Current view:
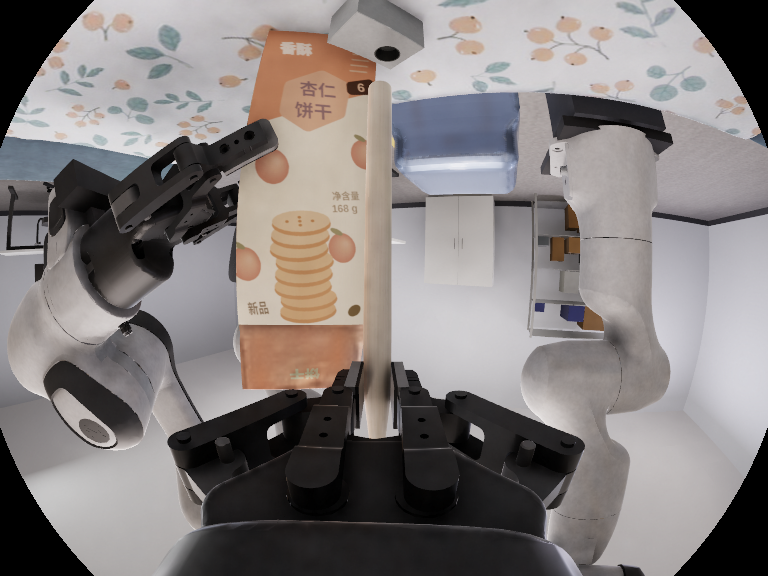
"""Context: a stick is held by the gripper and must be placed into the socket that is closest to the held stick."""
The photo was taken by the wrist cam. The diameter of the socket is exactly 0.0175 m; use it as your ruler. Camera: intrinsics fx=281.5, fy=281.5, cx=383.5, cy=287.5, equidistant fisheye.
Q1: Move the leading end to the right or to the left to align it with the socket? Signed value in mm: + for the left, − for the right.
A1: -4.3
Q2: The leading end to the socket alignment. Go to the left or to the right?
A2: Right
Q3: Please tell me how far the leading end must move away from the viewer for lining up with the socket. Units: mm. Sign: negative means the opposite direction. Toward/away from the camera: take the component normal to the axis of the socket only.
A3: 7.4
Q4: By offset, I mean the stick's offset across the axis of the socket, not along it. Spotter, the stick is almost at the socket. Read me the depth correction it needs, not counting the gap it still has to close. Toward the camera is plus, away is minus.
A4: -7.4 mm
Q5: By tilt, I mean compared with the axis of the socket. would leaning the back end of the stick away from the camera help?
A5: yes
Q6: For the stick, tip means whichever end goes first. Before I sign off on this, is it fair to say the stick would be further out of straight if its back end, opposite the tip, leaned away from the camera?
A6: No
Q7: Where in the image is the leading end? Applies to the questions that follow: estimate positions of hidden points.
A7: (380, 84)
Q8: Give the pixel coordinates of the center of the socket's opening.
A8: (387, 54)
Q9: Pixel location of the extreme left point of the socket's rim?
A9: (375, 53)
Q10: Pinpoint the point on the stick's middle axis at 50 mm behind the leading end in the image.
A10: (379, 144)
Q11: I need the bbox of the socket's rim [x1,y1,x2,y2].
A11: [375, 46, 399, 61]
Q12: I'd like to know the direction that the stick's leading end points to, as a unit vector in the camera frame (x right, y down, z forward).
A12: [0.01, -1.00, 0.02]
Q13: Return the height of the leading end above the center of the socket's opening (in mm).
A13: 37.0 mm
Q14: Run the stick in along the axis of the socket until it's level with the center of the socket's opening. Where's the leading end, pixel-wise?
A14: (381, 47)
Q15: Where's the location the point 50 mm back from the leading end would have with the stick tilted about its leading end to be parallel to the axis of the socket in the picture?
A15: (378, 148)
